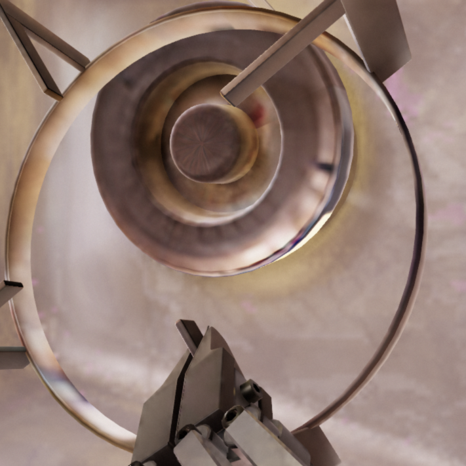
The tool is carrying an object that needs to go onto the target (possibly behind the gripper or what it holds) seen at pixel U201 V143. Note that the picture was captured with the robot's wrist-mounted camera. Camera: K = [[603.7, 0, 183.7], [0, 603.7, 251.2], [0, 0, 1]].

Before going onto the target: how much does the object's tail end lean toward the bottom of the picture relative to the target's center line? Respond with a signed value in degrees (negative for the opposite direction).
-16.6

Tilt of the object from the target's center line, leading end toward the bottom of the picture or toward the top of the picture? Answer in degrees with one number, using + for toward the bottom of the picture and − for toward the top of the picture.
16.6

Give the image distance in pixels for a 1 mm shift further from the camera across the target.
1.8

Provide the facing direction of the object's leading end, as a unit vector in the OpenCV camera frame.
[0.45, 0.14, 0.88]

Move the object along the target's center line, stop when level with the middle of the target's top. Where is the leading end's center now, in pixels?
(243, 217)

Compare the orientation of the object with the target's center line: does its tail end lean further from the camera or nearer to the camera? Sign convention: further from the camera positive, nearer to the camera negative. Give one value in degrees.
1.5

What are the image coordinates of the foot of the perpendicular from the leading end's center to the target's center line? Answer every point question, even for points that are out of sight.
(145, 140)

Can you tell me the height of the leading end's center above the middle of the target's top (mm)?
61.8 mm

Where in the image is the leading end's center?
(195, 231)

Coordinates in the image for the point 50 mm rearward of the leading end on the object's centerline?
(133, 206)

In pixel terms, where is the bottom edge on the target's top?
(212, 249)

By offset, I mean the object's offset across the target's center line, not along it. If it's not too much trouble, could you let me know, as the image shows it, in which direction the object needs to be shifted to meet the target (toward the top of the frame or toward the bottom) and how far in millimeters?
Toward the top of the frame, 40.4 mm

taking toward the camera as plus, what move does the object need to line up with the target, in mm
-18.9 mm
